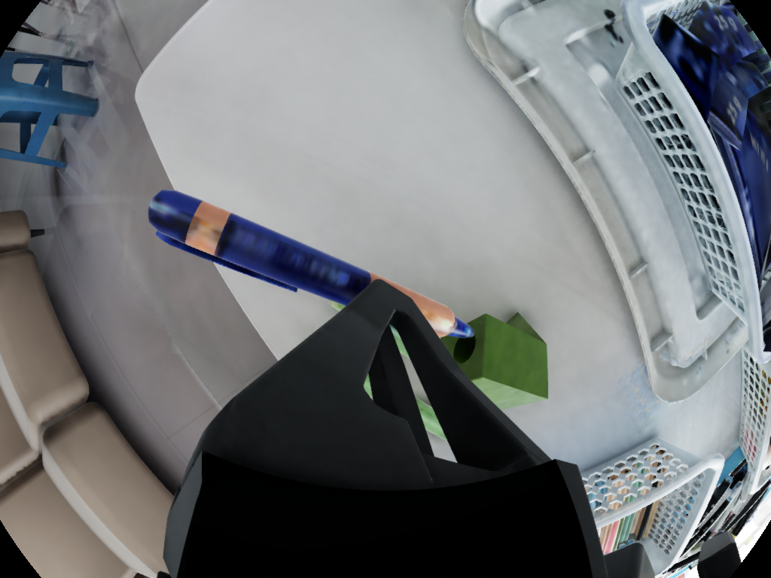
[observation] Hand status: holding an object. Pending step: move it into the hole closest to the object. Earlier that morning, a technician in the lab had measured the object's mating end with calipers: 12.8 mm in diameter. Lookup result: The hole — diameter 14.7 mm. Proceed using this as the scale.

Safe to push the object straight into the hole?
No. Tilt the object's tail end 2° up in the image and 12° away from the camera, pivoting on its leading end. Move the object 7 mm down in the image and 5 mm away from the camera. Then slide it straight in.
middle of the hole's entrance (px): (464, 347)
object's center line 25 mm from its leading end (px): (427, 316)
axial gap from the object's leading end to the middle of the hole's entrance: 3 mm
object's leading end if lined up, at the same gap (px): (459, 345)
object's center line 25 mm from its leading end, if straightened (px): (421, 311)
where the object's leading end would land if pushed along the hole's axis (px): (476, 335)
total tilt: 12°
